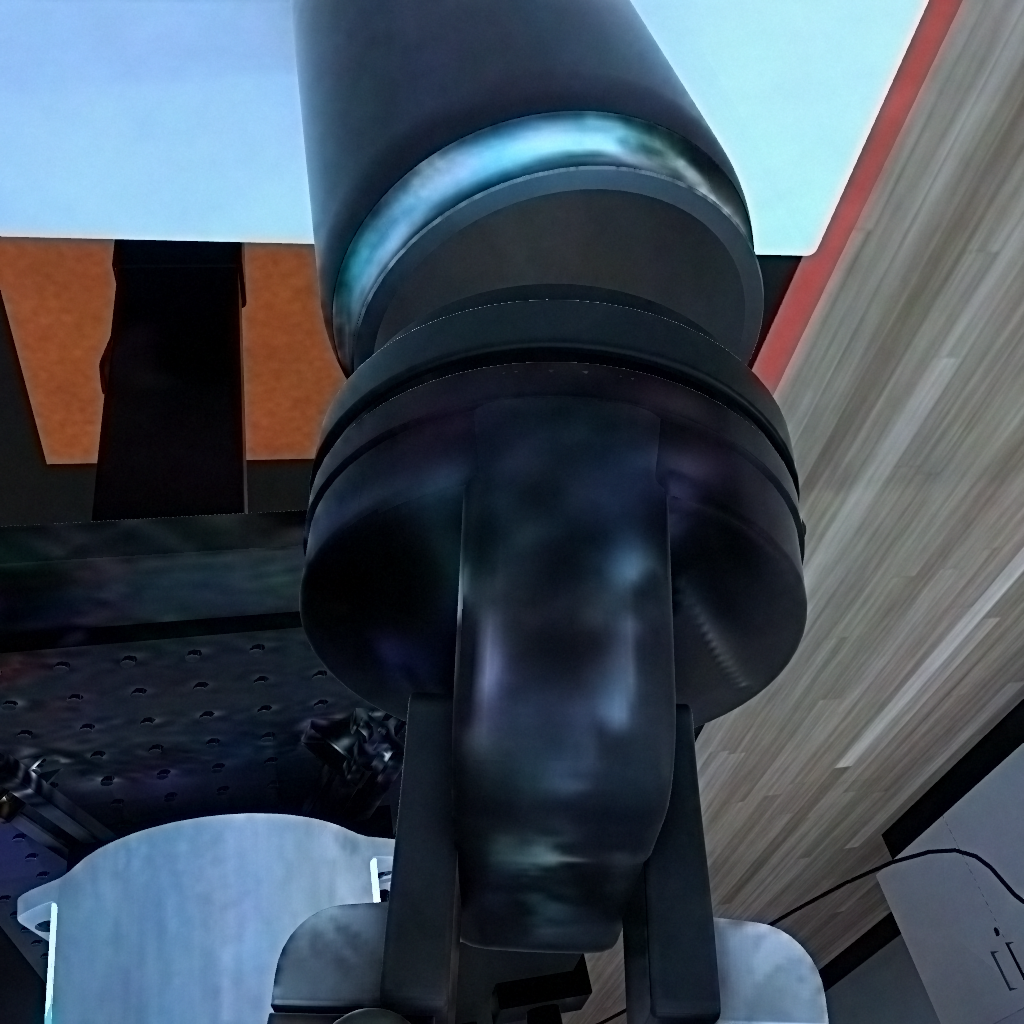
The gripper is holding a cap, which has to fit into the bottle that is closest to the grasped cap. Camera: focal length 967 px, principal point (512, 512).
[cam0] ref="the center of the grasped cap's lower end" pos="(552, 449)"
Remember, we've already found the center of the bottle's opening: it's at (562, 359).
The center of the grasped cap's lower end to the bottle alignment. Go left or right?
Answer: right
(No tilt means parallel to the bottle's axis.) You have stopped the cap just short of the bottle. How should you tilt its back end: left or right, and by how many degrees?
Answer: Right, 13°
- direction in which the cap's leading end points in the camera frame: [0.04, -0.77, 0.63]
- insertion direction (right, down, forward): [-0.19, -0.75, 0.63]
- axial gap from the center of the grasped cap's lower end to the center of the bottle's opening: 22 mm
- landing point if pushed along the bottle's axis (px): (527, 364)
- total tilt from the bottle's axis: 13°
